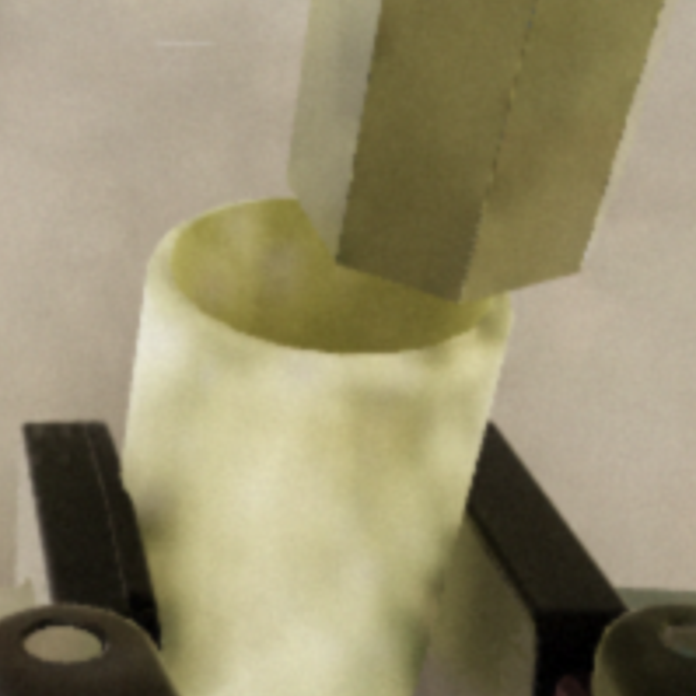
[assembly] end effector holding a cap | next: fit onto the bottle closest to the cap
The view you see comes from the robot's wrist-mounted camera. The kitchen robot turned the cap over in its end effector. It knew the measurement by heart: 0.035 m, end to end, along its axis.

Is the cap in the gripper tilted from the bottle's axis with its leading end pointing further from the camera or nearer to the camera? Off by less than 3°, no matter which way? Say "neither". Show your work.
Leading end at [329, 271]
30 mm back along its center line: [276, 607]
If it were straight, that would be at [286, 527]
The difference has a component of 90.3 px nearer to the camera
At about 10.2 px/mm, that's 90.3 / 10.2 = 8.9 mm
Its tail end leans asin(8.9 / 30) = 17° that way, so its leading end points further from the camera
Answer: Further
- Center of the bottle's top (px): [449, 187]
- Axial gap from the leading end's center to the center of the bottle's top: 9.0 mm
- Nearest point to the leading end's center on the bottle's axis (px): [428, 282]
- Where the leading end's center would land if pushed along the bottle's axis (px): [345, 176]
